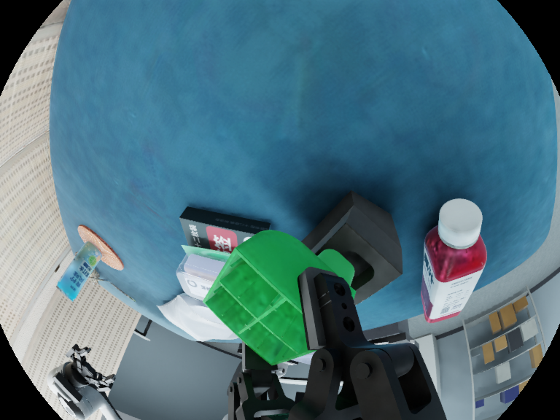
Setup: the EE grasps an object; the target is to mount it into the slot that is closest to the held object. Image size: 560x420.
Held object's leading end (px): [318, 280]
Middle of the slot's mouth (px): [336, 282]
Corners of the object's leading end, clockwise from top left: [283, 287], [329, 243], [360, 271], [308, 309]
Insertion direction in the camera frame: [0.46, -0.35, 0.82]
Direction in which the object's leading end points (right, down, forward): [0.48, -0.29, 0.83]
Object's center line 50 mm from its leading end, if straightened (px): [288, 332]
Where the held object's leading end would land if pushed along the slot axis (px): [320, 277]
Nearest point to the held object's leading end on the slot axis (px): [334, 286]
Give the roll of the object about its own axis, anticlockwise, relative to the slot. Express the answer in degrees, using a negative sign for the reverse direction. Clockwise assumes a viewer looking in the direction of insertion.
0
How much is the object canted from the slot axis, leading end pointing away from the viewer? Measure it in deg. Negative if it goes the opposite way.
3
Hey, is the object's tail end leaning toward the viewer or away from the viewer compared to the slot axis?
Toward
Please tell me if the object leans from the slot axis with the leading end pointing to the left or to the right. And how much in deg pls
Right, 2°
